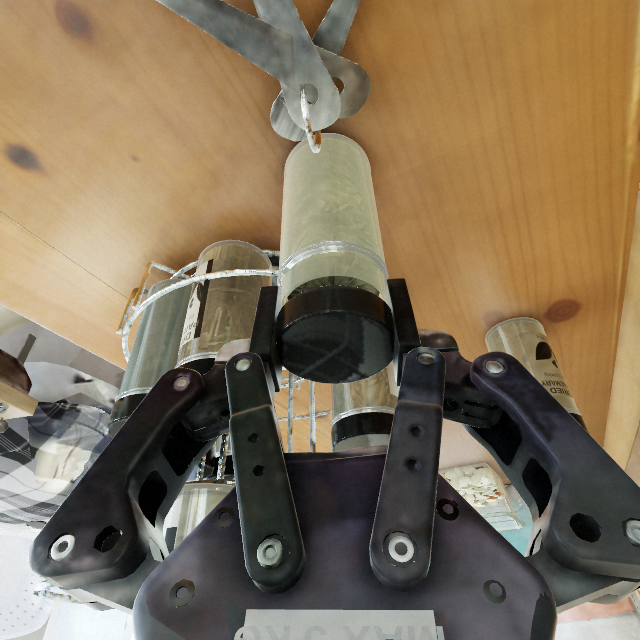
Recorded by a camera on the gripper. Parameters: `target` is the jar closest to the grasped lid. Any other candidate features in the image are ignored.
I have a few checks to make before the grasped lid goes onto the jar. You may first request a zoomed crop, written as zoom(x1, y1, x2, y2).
zoom(250, 220, 430, 400)
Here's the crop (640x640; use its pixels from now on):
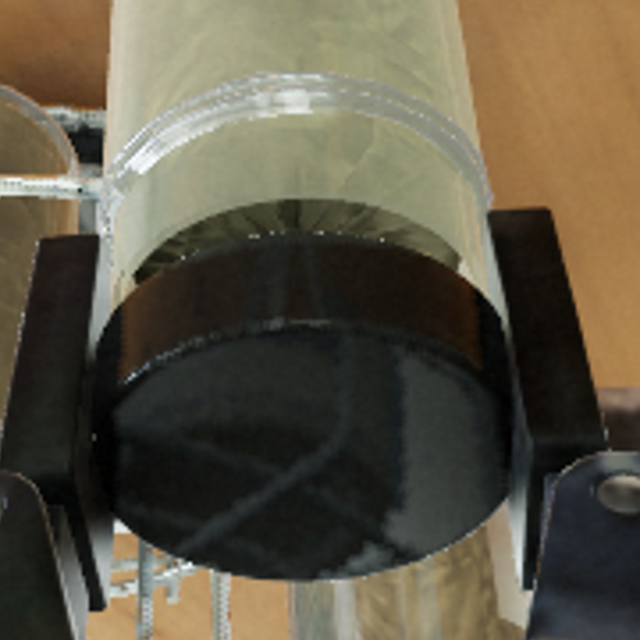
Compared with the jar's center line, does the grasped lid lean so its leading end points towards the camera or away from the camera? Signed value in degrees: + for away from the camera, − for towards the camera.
+4
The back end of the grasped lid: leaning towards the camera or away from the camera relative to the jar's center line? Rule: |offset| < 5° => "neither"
neither
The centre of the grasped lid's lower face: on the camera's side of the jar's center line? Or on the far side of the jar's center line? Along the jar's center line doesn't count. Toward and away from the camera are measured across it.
far side
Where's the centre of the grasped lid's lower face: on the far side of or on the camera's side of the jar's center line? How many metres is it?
0.0058 m to the far side
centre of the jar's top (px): (299, 319)
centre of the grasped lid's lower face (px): (302, 377)
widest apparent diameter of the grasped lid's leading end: 419 px
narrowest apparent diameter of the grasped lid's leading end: 266 px
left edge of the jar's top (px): (109, 329)
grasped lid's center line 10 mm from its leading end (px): (304, 452)
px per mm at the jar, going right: 9.4
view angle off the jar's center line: 52°
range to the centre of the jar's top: 15.4 cm
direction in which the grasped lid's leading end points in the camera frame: [0.00, -0.76, 0.65]
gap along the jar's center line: 0.0034 m
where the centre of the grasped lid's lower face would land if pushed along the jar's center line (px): (301, 352)
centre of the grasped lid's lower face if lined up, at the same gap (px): (300, 345)
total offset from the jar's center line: 0.0058 m
